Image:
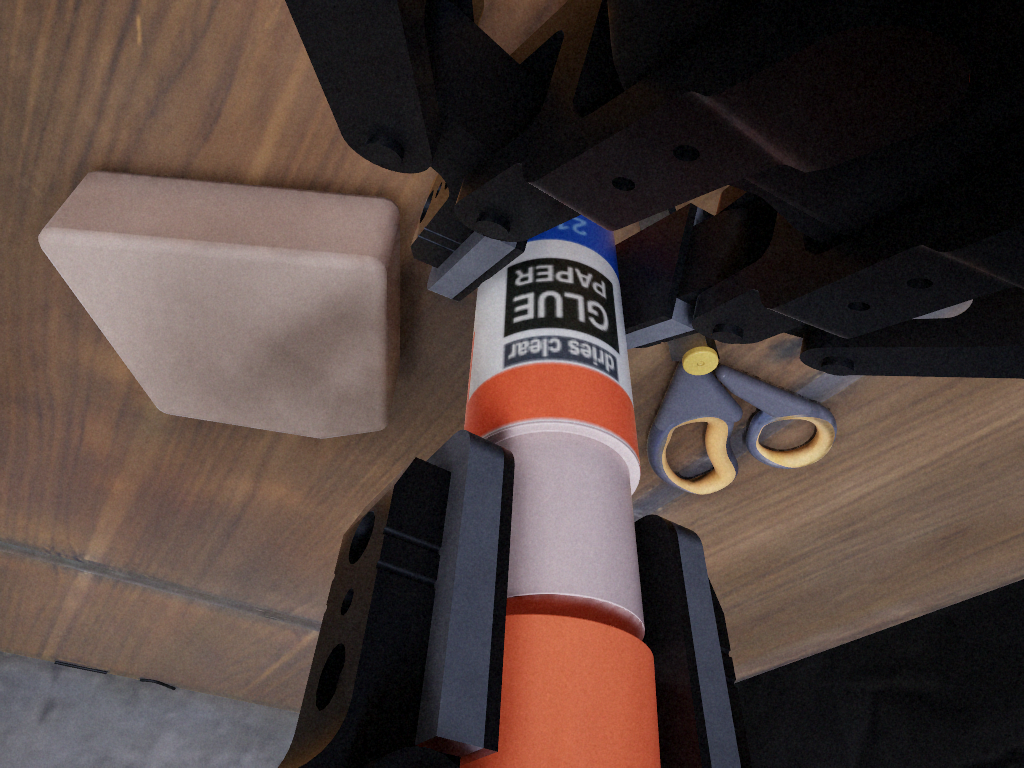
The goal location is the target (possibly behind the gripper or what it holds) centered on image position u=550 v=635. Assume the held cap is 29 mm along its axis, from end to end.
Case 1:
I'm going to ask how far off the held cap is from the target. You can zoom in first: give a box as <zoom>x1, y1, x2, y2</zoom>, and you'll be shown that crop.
<zoom>380, 398, 750, 768</zoom>
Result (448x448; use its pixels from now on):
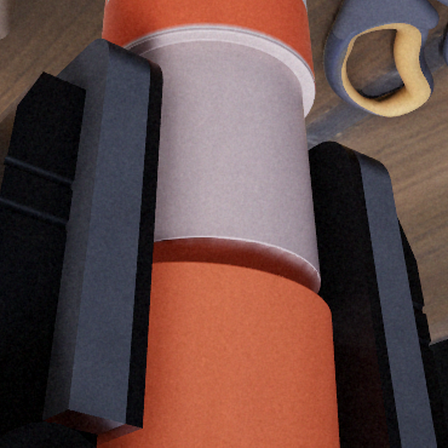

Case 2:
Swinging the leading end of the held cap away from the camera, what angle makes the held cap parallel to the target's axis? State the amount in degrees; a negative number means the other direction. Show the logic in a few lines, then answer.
Leading end at (199, 314)
10 mm back along its center line: (195, 419)
If it were straight, that would be at (199, 419)
The difference has a component of 0.3 px farther from the camera
At about 2.92 px/mm, that's 0.3 / 2.92 = 0.1 mm
Its back end leans asin(0.1 / 10) = 1° that way, so its leading end points closer to the camera
=> 1

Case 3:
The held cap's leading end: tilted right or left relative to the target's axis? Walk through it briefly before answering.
Leading end at (199, 314)
10 mm back along its center line: (195, 419)
If it were straight, that would be at (199, 419)
The difference has a component of 3.6 px left
At about 10.44 px/mm, that's 3.6 / 10.44 = 0.3 mm
Its back end leans asin(0.3 / 10) = 2° that way, so its leading end points right
=> Right

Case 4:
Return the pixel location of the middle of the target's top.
(206, 287)

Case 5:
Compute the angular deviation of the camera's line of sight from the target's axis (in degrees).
68°

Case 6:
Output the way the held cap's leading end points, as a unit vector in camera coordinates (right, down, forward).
[0.06, -0.75, 0.66]

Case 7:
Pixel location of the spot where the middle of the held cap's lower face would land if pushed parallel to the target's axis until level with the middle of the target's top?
(199, 287)
